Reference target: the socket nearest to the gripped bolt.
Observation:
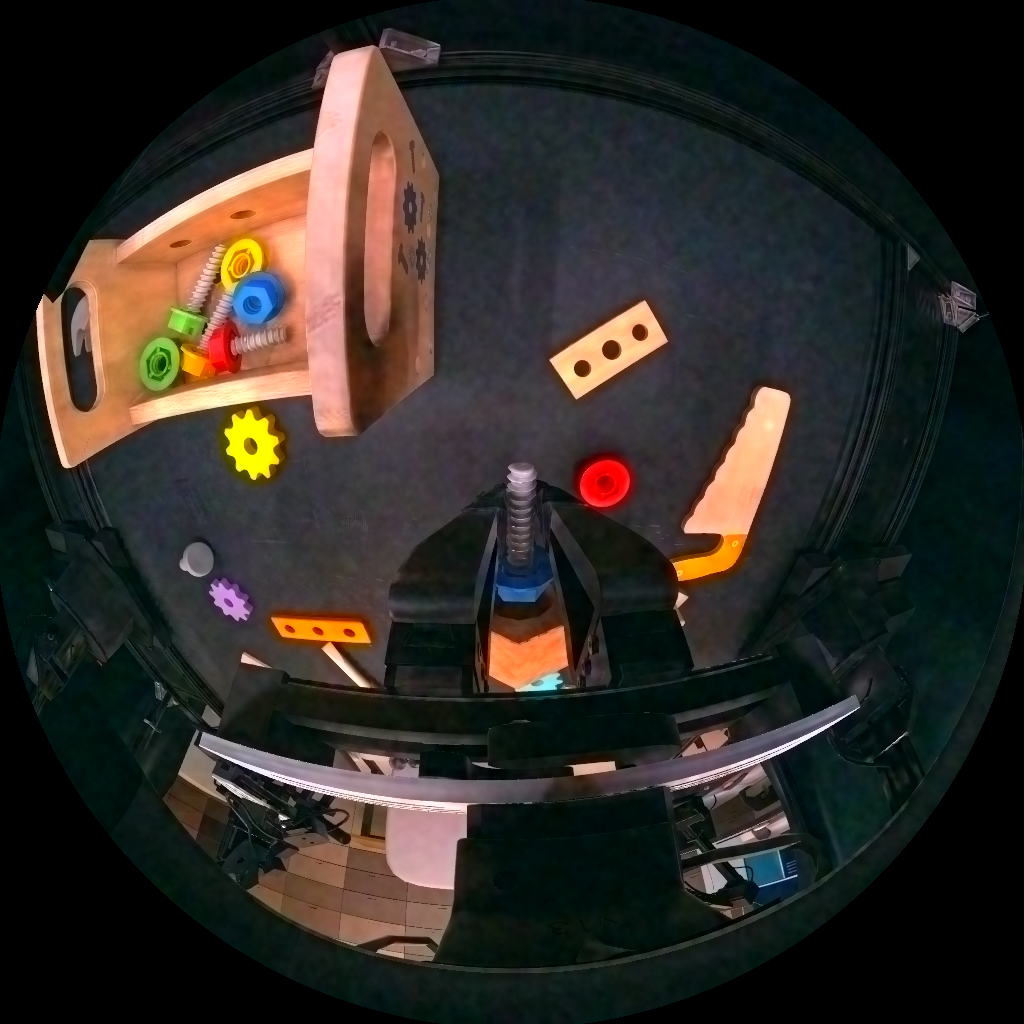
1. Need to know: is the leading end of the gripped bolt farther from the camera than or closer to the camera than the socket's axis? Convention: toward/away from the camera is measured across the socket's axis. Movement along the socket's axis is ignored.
Closer

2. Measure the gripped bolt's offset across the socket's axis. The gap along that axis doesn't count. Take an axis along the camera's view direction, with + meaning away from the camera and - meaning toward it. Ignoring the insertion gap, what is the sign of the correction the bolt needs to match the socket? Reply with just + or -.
+

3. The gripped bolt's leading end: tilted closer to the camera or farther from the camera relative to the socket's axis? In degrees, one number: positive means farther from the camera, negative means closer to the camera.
0

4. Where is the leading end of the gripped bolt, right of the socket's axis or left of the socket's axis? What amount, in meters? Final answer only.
0.0000 m
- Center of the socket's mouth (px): (519, 593)
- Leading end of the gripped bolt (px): (519, 584)
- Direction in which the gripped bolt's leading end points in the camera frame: [-0.01, 0.86, 0.51]
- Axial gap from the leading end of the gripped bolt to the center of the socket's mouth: 0.0091 m
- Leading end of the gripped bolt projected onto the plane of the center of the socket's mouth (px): (519, 598)
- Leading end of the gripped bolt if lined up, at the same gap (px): (519, 580)
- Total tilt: 1 degree
